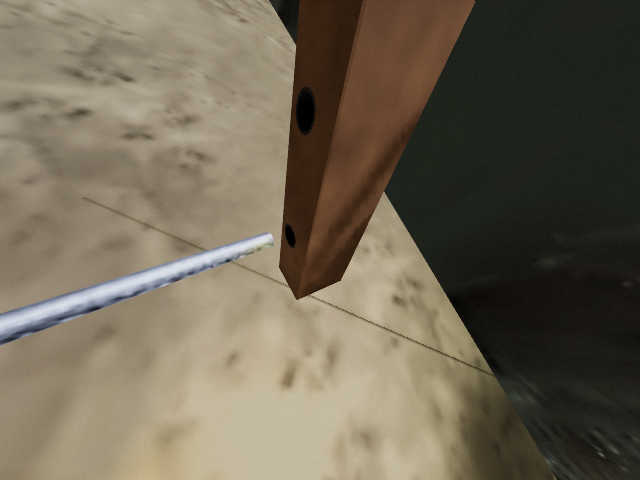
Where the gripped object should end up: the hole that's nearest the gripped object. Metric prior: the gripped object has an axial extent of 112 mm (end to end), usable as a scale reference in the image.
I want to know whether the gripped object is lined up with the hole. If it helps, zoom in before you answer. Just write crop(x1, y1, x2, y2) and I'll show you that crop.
crop(190, 190, 320, 320)
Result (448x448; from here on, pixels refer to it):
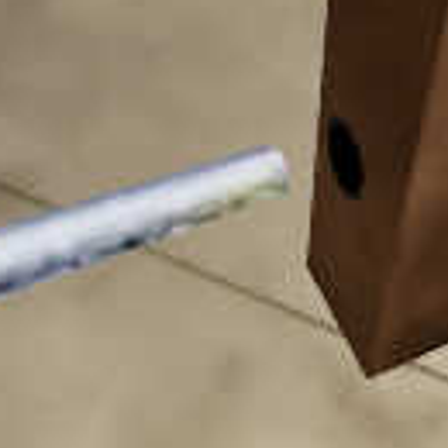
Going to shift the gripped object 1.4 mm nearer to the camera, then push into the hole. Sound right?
Not yet. That move goes the wrong way. Swing the gripped object's rear end 5 deg toward the top of the picture and 9 deg further from the camera, pivoting on its leading end. Shift the gripped object 1.4 mm further from the camera. Then push it straight in.
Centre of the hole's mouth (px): (344, 158)
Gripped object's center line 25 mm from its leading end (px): (38, 249)
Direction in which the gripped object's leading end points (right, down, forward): [0.73, -0.30, 0.61]
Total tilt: 10 deg
